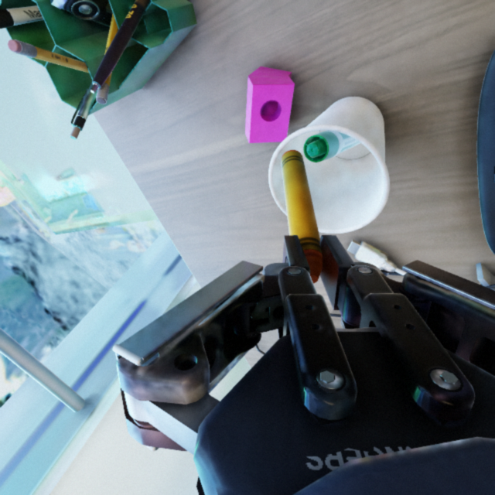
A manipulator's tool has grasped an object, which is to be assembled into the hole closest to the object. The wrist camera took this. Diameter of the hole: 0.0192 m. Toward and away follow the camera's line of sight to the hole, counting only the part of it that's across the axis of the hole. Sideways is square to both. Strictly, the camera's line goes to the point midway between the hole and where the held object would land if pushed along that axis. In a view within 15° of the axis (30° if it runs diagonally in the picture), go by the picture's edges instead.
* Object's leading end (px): (291, 159)
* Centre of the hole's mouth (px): (270, 111)
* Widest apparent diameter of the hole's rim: 23 px
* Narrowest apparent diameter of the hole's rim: 20 px
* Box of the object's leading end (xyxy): [280, 149, 302, 168]
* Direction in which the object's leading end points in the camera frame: [0.01, -0.70, 0.71]
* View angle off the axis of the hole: 27 degrees
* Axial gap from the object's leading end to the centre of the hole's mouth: 80.5 mm
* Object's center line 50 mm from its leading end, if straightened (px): (313, 201)
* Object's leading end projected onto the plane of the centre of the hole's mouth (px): (267, 112)

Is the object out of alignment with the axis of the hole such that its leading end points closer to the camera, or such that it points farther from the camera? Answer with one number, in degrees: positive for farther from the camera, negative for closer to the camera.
6

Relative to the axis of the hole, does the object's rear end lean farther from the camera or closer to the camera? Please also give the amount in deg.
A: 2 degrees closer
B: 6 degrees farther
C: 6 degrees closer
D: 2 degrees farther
C

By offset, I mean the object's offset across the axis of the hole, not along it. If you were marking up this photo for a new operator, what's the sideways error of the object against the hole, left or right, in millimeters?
Left, 3.0 mm

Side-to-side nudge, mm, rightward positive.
3.0 mm

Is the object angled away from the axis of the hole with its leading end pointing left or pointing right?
Right

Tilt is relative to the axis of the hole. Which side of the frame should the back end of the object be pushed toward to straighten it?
Right
